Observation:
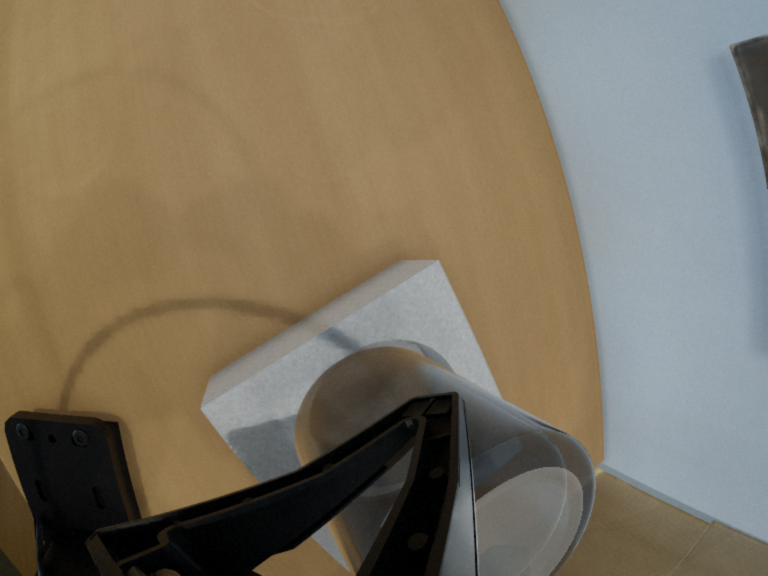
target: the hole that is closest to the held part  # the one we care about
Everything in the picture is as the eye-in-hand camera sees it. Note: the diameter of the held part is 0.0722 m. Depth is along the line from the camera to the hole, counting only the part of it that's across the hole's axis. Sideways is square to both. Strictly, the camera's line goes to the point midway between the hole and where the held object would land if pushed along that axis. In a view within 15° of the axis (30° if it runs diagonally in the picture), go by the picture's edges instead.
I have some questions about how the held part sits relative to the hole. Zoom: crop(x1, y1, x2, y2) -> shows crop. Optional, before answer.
crop(100, 156, 520, 576)
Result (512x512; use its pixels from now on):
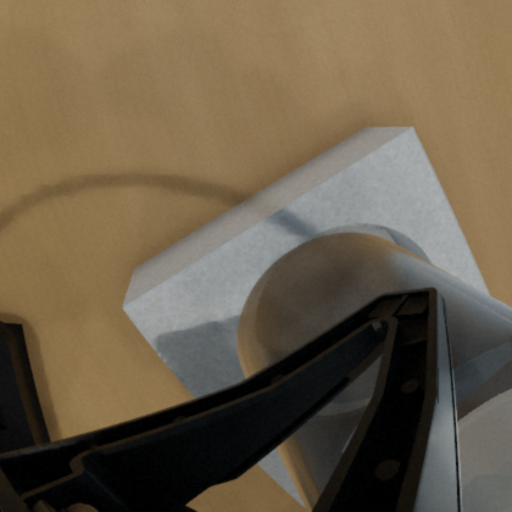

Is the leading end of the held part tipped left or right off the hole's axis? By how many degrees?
Left, 1°

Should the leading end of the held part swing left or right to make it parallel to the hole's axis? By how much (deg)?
Right, 1°

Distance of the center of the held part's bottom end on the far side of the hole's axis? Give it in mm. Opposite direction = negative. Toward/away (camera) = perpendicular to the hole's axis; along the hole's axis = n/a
-8.7

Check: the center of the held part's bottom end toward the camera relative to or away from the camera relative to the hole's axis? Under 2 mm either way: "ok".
Toward

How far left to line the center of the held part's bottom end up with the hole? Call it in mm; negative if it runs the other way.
-6.6

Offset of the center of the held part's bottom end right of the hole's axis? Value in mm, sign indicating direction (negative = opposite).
-6.6
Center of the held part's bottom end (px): (342, 334)
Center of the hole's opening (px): (354, 320)
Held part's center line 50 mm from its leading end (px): (412, 409)
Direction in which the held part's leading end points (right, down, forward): [-0.36, -0.06, 0.93]
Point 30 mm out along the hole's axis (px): (387, 354)
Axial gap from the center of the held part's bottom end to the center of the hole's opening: 15.9 mm
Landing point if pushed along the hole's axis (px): (328, 316)
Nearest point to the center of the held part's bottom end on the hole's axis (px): (370, 336)
